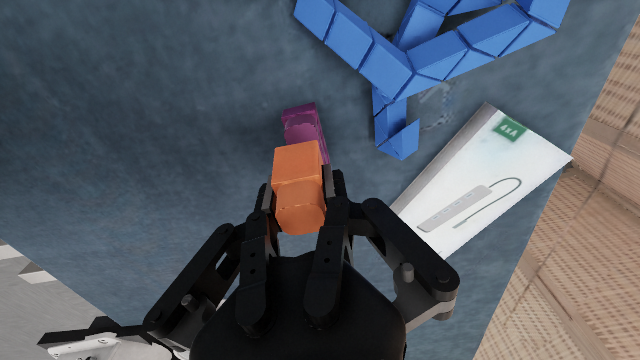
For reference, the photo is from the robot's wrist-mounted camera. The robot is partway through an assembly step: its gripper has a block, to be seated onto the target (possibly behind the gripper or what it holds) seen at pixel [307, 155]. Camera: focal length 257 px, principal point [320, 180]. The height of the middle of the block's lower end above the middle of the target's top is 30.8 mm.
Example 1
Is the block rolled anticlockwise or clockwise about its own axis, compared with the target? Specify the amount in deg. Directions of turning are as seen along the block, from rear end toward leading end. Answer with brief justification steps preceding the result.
Across its leading end, its midline runs from [287, 178] to [325, 171]
Matched to the target, that would run from [287, 179] to [325, 171]
So it's rolled about 2° clockwise
Answer: clockwise, 2 deg
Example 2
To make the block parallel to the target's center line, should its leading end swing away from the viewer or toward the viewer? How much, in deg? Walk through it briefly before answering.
If it were straight, the block would be seen about 36° from end-on
It's seen about 43° from end-on
Its rear end leans 43 - 36 = 7° away from the viewer, so its leading end points toward the viewer
Answer: away, 7 deg
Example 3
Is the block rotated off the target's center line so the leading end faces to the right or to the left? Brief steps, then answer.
Leading end at [306, 175]
50 mm back along its center line: [308, 227]
If it were straight, that would be at [305, 221]
The difference has a component of 2.9 px to the right
At about 1.55 px/mm, that's 2.9 / 1.55 = 1.9 mm
Its rear end leans asin(1.9 / 50) = 2° that way, so its leading end points to the left
Answer: left
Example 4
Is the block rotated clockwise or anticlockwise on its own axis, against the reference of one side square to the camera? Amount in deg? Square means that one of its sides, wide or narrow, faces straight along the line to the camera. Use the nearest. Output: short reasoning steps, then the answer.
Across its leading end, its midline runs from [287, 178] to [325, 171]
Square to the camera, that would run from [286, 175] to [326, 174]
So it's rolled about 13° anticlockwise
Answer: anticlockwise, 13 deg
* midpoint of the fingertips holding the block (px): [303, 184]
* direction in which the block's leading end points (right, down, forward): [-0.06, -0.69, 0.72]
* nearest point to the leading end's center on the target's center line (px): [306, 175]
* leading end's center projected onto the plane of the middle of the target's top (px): [306, 154]
